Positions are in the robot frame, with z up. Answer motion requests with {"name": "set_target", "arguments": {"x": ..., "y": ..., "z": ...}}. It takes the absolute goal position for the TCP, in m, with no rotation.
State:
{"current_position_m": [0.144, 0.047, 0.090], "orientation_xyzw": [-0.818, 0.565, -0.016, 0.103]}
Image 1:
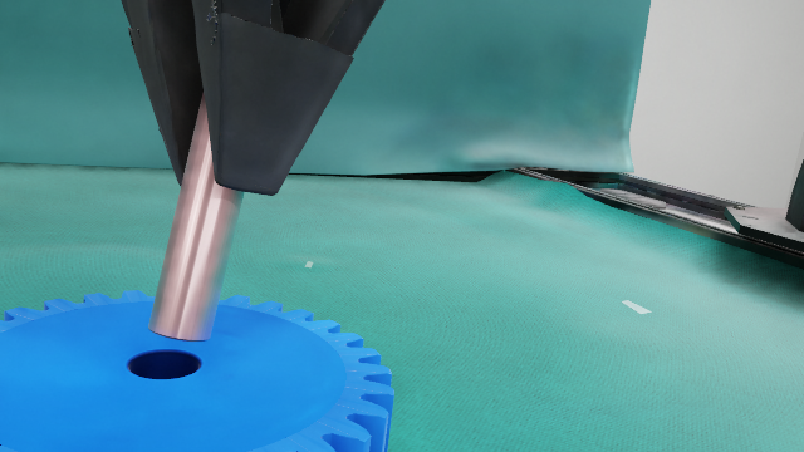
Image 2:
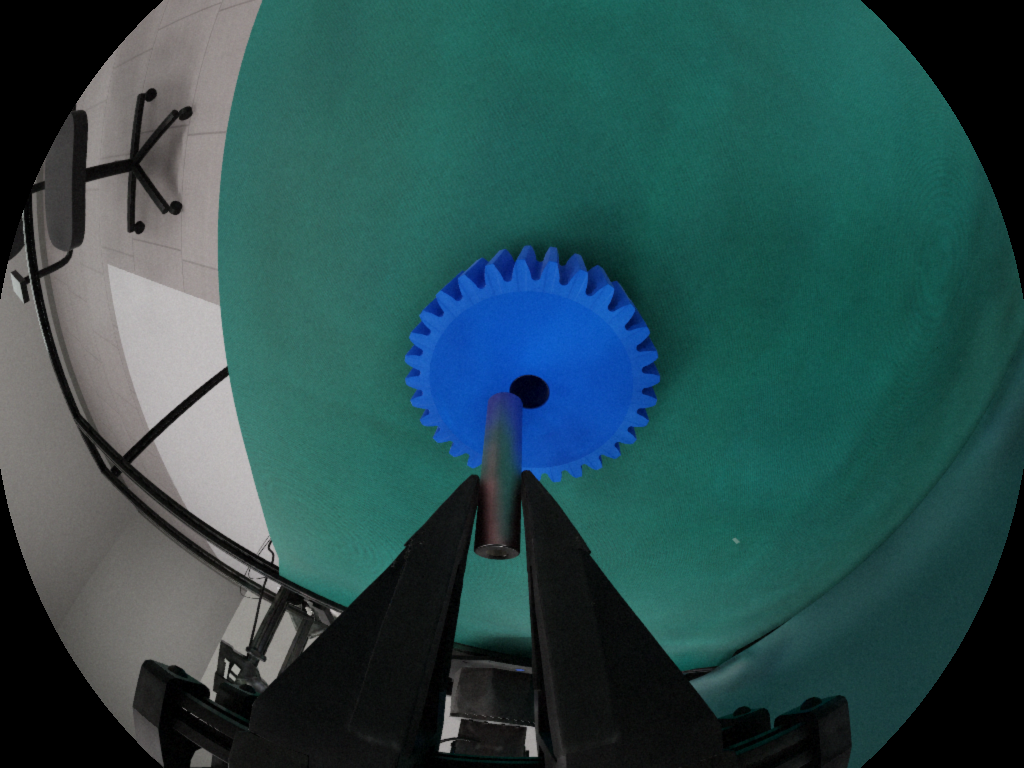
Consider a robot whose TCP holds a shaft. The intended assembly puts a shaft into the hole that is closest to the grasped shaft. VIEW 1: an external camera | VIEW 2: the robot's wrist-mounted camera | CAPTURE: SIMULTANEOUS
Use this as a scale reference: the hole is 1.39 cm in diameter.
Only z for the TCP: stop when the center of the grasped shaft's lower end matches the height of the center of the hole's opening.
{"name": "set_target", "arguments": {"x": 0.144, "y": 0.047, "z": 0.080}}
